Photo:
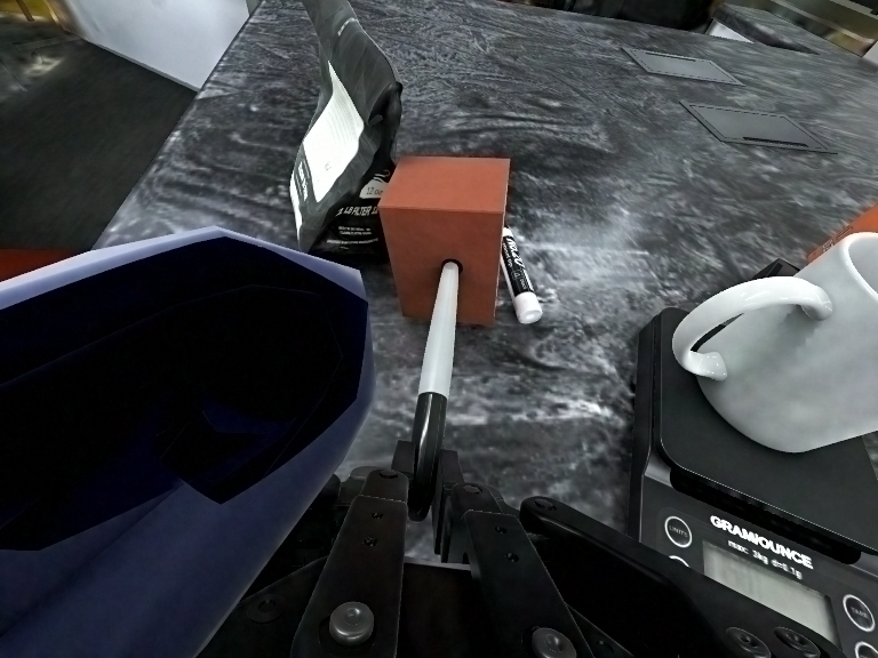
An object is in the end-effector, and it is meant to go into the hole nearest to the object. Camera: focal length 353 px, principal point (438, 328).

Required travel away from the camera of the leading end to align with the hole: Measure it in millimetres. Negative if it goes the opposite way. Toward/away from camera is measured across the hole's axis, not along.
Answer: 1.7
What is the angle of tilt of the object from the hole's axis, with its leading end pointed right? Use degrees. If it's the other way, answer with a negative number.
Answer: -4
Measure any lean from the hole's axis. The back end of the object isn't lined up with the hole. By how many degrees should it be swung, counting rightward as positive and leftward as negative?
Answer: -4°
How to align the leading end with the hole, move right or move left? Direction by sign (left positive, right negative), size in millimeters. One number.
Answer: -0.5
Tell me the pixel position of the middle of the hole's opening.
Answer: (451, 267)
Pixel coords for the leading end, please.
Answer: (451, 265)
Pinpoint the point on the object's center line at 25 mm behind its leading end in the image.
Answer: (447, 296)
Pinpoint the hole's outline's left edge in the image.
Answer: (440, 264)
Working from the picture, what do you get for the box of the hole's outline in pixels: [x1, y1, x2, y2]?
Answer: [440, 258, 462, 275]
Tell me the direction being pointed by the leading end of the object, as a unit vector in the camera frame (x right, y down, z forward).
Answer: [0.12, -0.79, 0.60]
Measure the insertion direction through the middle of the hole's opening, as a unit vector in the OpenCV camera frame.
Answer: [0.18, -0.79, 0.59]
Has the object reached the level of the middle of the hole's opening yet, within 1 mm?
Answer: Yes
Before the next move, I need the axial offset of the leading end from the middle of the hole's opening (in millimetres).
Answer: 0.2
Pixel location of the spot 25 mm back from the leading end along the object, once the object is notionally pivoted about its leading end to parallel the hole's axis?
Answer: (444, 295)
